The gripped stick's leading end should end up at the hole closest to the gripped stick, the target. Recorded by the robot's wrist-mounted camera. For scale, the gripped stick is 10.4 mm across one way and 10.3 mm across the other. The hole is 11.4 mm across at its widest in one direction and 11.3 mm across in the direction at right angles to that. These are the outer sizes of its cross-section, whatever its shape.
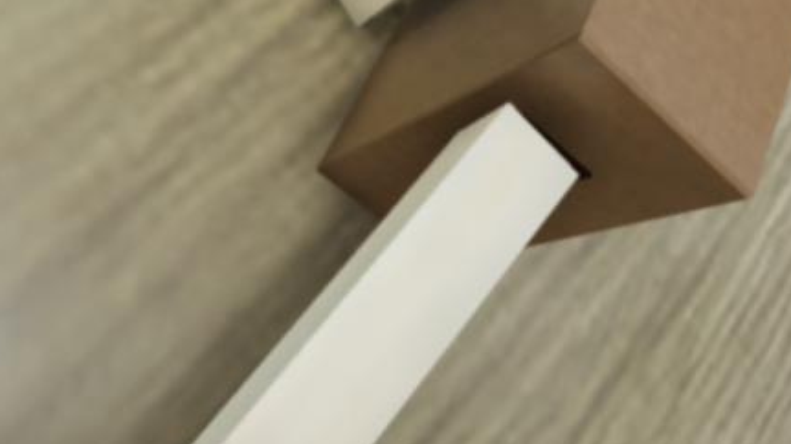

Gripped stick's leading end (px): (516, 152)
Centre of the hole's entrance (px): (522, 158)
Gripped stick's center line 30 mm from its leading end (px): (338, 372)
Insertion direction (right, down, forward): [0.44, -0.82, 0.36]
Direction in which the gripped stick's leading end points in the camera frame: [0.62, -0.72, 0.31]
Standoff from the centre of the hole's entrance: 3 mm
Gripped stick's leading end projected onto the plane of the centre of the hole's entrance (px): (527, 127)
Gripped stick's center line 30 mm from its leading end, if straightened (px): (399, 410)

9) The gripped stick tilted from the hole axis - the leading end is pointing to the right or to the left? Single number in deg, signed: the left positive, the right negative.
-12

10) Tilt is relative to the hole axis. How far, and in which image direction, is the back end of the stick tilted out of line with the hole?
12° to the left

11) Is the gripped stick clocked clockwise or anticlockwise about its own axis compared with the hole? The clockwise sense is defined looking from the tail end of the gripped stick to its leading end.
Anticlockwise

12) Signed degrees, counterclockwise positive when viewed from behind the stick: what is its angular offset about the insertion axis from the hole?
+7

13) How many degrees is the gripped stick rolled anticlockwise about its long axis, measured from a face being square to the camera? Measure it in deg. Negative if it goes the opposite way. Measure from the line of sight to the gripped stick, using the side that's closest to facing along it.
-15

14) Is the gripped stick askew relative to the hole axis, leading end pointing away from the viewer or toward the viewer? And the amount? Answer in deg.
0°

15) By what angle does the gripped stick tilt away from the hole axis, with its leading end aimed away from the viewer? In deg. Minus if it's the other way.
0

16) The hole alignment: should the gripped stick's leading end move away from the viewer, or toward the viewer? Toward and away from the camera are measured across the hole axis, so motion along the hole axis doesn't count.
Away

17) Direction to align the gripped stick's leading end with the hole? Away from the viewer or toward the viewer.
Away
